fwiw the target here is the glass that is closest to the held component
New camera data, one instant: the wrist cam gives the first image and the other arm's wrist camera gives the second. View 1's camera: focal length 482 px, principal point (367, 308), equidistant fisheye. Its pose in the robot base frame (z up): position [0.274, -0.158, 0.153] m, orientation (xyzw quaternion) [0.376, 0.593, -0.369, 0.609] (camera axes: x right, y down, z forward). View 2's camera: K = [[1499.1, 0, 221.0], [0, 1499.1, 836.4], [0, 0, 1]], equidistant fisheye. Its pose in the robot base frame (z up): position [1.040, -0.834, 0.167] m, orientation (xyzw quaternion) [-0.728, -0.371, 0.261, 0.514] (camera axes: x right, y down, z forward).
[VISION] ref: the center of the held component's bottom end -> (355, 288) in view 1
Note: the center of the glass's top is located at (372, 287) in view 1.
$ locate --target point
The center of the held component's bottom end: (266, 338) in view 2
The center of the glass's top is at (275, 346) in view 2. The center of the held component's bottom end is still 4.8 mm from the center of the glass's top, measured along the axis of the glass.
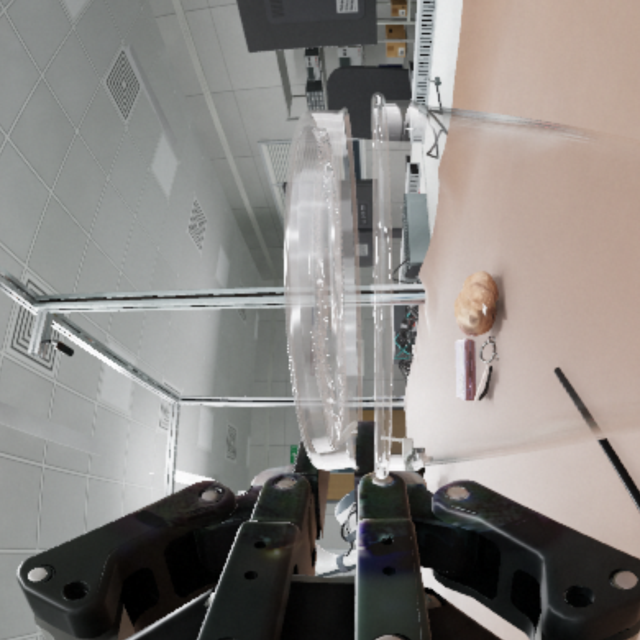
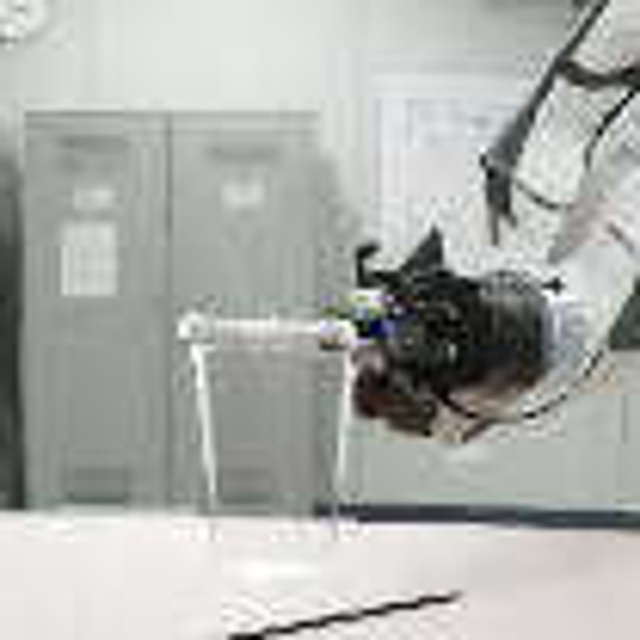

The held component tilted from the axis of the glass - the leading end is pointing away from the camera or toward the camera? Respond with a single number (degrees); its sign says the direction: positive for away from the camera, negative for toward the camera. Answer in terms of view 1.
0

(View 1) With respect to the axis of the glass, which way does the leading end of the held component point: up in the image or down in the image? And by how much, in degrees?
1 degree up
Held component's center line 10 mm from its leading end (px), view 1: (320, 290)
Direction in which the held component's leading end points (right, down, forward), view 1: [1.00, -0.04, -0.02]
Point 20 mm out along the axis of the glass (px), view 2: (275, 313)
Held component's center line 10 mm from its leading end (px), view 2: (267, 321)
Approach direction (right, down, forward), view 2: [0.00, 0.94, 0.34]
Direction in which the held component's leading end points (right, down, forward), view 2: [-0.02, 0.94, 0.35]
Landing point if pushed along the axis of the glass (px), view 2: (266, 346)
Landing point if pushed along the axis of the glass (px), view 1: (372, 288)

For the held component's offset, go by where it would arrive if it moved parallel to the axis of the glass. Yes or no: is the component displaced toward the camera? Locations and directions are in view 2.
Yes

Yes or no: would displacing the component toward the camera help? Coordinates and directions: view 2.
No

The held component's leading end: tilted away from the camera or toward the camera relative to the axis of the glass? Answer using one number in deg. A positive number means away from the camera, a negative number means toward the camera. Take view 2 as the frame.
+1

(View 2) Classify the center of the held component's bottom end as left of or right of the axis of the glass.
Left

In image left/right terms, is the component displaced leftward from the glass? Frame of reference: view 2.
Yes
